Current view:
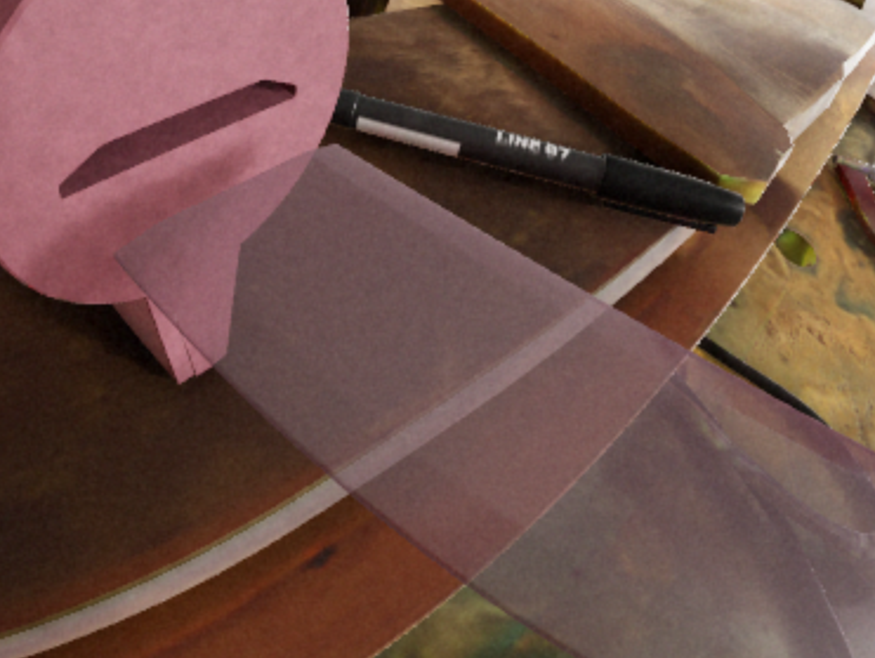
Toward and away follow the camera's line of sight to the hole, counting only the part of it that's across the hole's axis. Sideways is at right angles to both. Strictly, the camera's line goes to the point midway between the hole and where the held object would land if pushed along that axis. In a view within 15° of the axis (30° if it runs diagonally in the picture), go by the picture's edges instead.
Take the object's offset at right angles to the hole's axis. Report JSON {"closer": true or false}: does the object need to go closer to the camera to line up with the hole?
{"closer": true}
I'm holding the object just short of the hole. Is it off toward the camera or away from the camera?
It's off away from the camera.
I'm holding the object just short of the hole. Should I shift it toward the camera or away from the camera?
I should shift it toward the camera.
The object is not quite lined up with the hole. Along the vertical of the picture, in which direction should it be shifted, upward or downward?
Upward
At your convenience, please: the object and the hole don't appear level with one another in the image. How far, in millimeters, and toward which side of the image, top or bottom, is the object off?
Toward the bottom, 2.2 mm
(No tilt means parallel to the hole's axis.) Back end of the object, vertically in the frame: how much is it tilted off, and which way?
2°, up
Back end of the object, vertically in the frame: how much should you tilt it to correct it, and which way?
2°, down
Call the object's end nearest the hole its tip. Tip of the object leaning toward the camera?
No
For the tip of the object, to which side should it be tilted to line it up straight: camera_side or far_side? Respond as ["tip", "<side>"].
["tip", "camera_side"]
